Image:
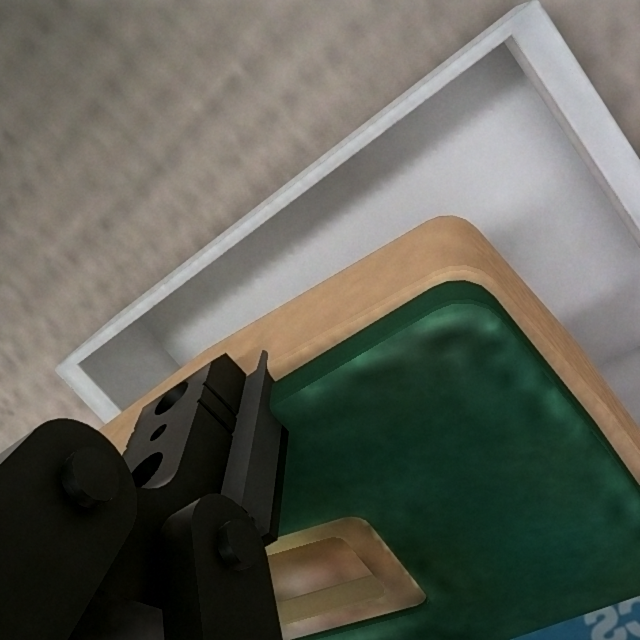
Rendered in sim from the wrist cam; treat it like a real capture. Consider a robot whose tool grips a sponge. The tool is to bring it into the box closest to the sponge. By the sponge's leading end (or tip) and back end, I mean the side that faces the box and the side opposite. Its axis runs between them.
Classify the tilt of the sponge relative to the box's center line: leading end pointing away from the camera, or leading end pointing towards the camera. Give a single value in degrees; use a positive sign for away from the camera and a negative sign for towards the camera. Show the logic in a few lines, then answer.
If it were straight, the sponge would be seen about 37° from end-on
It's seen about 43° from end-on
Its back end leans 43 - 37 = 6° away from the camera, so its leading end points towards the camera
So: -6
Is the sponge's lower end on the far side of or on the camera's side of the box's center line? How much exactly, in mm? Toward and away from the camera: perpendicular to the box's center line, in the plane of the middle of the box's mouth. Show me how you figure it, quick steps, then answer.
Leading end at [319, 464], box at [377, 375]
Gap along the axis ≈ 21.1 mm
Pushed straight in, it lands at [335, 412]
Its miss has a component of 46.1 px away from the camera
Scale that way ≈ 3.74 px/mm
Offset = 46.1 / 3.74 = 12.3 mm
So: 12.3 mm to the far side
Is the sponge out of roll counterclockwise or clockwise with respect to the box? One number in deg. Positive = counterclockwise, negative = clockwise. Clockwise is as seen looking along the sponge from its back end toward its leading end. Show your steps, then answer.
Across its leading end, its midline runs from [132, 563] to [572, 329]
Matched to the box, that would run from [134, 565] to [570, 326]
So it's rolled about 1° clockwise
So: -1
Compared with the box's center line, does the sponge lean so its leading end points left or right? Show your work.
Leading end at [319, 464]
30 mm back along its center line: [306, 586]
If it were straight, that would be at [288, 568]
The difference has a component of 21.2 px right
At about 5.95 px/mm, that's 21.2 / 5.95 = 3.6 mm
Its back end leans asin(3.6 / 30) = 7° that way, so its leading end points left
So: left
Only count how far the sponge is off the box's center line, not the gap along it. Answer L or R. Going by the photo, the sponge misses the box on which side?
L
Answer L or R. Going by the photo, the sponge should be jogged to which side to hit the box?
R
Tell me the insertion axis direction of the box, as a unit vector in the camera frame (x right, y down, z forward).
[0.17, -0.39, 0.90]
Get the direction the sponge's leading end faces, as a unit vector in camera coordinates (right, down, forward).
[0.08, -0.51, 0.86]
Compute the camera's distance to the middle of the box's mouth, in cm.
15.4 cm
